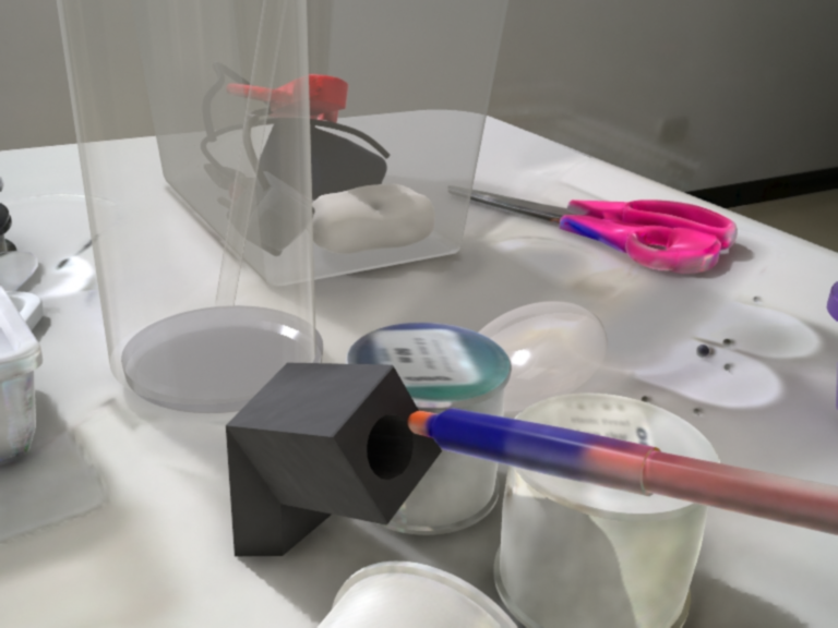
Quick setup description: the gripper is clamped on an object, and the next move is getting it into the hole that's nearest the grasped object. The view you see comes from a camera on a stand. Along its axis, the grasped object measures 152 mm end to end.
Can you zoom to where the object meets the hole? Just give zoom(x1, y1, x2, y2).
zoom(360, 330, 560, 530)
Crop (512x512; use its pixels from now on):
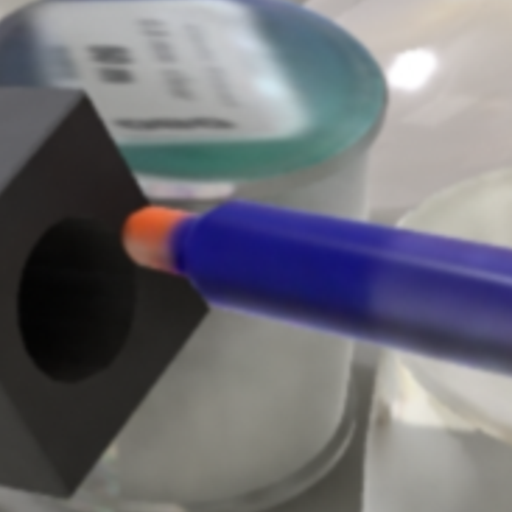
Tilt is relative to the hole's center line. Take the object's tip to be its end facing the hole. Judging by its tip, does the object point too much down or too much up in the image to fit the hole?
up
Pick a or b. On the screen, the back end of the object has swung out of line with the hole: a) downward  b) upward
a
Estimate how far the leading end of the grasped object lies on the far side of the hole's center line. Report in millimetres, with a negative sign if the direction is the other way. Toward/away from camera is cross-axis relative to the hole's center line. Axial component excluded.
+4
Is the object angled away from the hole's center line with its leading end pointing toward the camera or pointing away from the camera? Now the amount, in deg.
toward, 1 deg
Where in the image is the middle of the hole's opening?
(78, 299)
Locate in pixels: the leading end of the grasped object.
(136, 233)
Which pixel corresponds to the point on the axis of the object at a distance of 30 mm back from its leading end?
(391, 287)
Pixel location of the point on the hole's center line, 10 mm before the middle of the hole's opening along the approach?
(156, 307)
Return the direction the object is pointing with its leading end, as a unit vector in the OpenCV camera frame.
[-0.73, -0.07, 0.68]
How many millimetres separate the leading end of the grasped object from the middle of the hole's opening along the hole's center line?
3 mm
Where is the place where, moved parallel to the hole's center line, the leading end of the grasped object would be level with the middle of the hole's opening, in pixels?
(113, 231)
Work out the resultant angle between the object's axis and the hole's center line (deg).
6 deg
